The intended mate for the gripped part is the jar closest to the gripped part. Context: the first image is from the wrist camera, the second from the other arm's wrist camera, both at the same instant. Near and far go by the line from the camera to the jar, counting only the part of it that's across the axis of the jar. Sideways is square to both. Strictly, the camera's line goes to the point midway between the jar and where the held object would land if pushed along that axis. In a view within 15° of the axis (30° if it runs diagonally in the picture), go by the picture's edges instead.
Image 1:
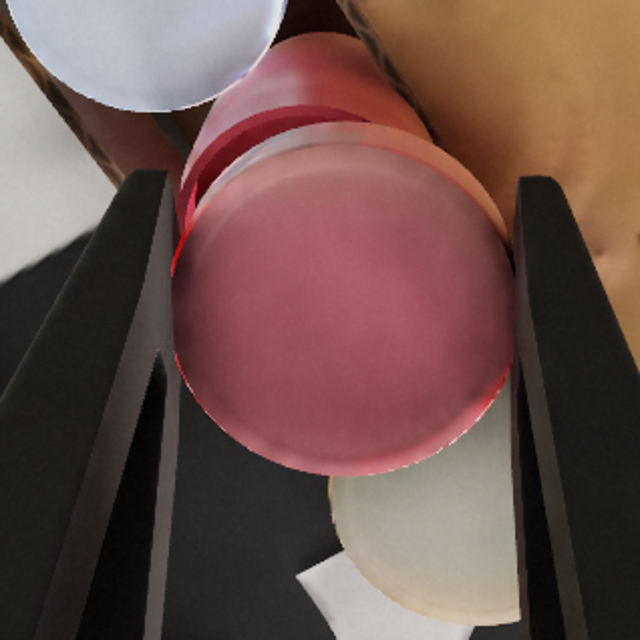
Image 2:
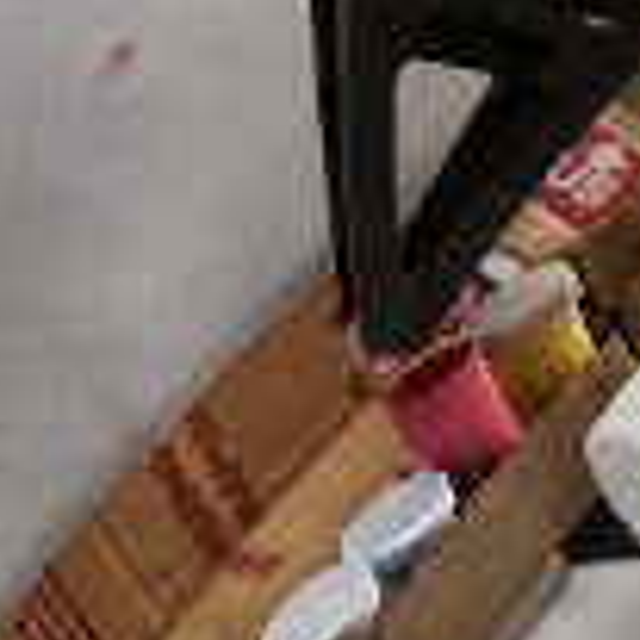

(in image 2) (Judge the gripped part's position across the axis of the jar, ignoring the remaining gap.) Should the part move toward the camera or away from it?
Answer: toward
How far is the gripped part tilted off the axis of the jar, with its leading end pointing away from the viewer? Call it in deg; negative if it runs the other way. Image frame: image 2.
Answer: +1.3
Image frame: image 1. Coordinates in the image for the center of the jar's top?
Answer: (308, 234)
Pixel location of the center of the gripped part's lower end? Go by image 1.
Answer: (348, 285)
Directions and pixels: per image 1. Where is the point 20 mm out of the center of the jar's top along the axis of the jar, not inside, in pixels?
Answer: (298, 300)
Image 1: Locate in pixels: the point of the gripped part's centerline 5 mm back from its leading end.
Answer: (346, 302)
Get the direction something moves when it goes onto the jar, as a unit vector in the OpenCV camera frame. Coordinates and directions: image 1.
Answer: [-0.05, -0.31, 0.95]
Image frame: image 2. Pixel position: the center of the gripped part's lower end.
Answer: (416, 332)
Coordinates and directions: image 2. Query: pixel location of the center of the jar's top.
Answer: (427, 375)
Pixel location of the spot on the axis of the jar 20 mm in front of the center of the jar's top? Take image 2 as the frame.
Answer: (391, 299)
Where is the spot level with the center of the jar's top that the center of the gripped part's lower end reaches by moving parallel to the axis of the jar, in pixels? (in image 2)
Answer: (432, 365)
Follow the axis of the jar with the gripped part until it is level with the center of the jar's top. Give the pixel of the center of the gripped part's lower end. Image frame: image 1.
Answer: (350, 257)
